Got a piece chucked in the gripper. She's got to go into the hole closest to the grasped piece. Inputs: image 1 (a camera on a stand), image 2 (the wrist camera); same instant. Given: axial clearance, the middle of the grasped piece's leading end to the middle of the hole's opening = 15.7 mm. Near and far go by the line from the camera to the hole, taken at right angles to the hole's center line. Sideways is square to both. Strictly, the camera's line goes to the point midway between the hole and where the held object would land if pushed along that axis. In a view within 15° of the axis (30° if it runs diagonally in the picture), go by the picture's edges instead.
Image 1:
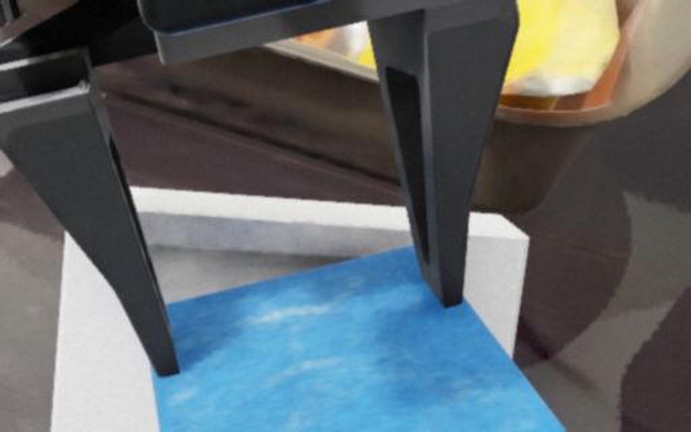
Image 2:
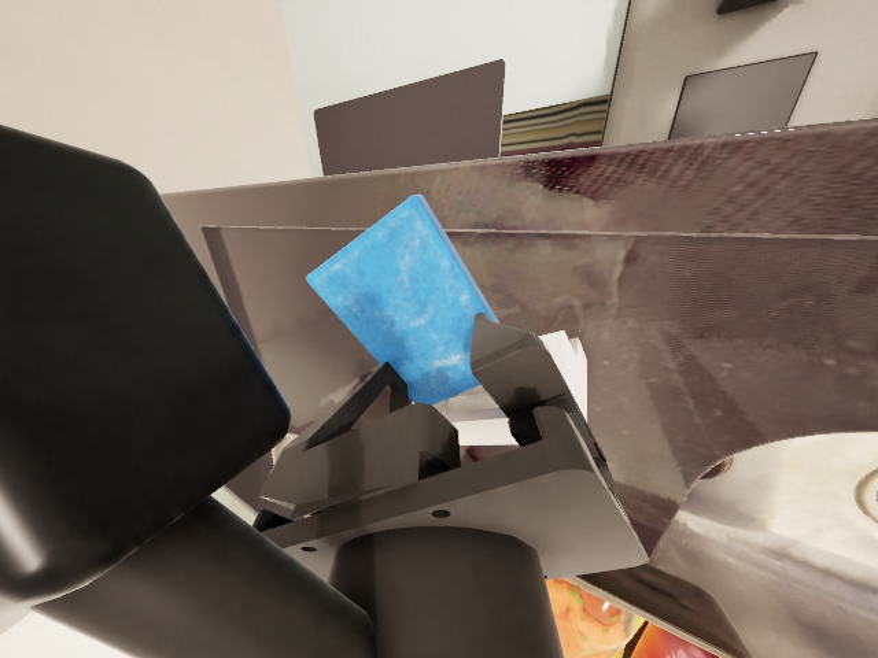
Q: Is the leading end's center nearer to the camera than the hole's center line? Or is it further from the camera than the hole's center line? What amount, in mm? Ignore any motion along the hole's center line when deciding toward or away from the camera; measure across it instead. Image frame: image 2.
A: nearer, 2.3 mm
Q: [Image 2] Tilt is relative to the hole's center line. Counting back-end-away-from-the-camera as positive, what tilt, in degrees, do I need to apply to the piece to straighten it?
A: -4 degrees
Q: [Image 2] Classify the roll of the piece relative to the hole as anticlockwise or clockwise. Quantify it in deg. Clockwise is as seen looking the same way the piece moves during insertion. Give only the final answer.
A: anticlockwise, 18°
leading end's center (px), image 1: (292,310)
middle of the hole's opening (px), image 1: (289,299)
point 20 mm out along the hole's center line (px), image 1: (300,322)
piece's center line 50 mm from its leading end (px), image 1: (327,394)
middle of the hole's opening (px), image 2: (477,393)
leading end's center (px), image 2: (467,381)
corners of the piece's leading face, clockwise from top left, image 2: (424,390), (515,349), (522,368), (420,411)
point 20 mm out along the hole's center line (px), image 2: (462,375)
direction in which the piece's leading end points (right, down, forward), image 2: [0.54, 0.76, 0.36]
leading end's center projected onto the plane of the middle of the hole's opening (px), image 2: (479,395)
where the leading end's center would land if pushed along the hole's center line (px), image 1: (283,293)
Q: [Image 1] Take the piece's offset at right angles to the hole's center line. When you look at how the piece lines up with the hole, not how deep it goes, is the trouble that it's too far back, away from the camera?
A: No
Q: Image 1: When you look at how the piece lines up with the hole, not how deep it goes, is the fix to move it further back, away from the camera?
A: Yes
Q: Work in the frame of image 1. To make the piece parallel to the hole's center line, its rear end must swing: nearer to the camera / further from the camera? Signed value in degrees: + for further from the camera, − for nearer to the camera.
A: -5
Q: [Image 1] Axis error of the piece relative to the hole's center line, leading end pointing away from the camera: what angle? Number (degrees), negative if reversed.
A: -5
